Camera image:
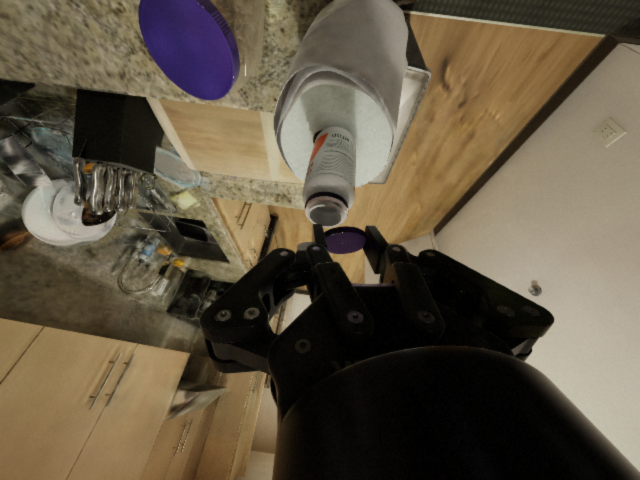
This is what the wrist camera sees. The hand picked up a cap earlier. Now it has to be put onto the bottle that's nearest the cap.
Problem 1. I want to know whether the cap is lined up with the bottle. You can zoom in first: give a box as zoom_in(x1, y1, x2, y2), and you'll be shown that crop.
zoom_in(290, 160, 410, 280)
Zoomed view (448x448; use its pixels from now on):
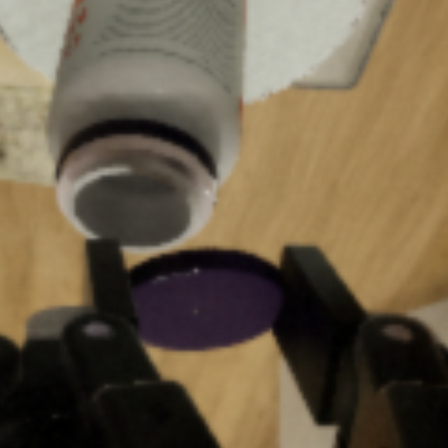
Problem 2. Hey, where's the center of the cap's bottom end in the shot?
(198,294)
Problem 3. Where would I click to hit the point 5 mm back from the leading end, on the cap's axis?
(199,314)
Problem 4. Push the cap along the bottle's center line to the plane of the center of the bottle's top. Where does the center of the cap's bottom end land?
(204,214)
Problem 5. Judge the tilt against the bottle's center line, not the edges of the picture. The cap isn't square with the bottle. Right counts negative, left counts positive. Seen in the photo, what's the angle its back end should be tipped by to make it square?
8°
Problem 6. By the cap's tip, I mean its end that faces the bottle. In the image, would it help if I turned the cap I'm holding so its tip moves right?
Yes
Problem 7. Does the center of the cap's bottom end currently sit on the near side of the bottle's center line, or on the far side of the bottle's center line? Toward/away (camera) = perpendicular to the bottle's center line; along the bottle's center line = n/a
Near side
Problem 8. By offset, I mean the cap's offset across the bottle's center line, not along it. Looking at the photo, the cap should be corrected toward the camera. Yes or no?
No
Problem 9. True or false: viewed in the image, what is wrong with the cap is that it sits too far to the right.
True
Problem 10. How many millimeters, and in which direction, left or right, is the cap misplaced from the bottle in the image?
16.7 mm, right
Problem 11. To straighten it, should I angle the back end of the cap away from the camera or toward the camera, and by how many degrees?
Toward the camera, 4 degrees
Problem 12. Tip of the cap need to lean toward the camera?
No
